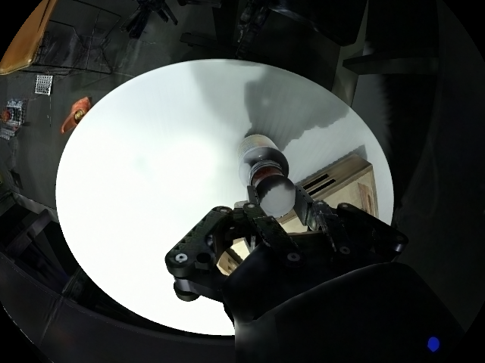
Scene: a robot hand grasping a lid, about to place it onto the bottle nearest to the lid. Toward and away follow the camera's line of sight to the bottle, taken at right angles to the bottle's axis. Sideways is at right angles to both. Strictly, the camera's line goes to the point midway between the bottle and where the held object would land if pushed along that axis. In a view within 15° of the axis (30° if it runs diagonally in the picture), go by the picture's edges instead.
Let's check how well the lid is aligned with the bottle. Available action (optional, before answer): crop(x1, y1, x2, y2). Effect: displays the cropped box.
crop(220, 150, 320, 250)
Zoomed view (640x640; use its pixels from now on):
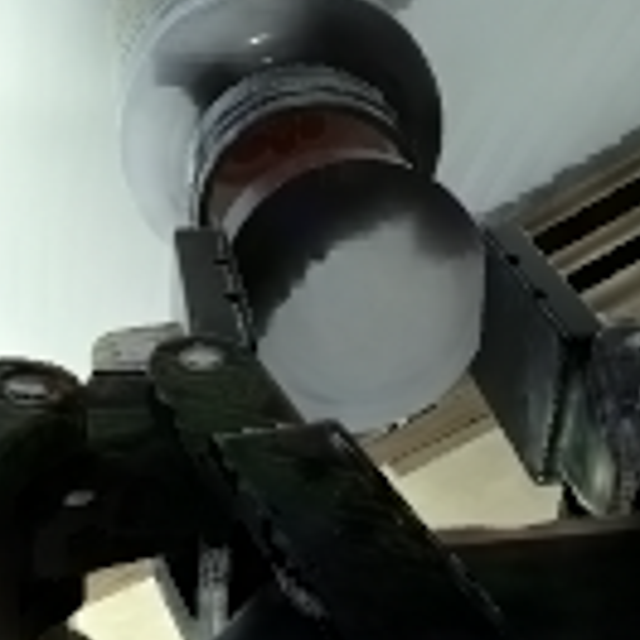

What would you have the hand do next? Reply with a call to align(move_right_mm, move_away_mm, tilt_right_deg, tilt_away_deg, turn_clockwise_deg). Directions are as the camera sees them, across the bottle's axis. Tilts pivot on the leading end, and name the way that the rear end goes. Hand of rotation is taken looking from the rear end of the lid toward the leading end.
align(0.2, -7.8, -7, 16, 0)
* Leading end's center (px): [341, 282]
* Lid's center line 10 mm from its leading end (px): [356, 297]
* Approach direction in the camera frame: [-0.06, -0.44, 0.90]
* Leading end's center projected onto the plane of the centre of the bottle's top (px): [328, 250]
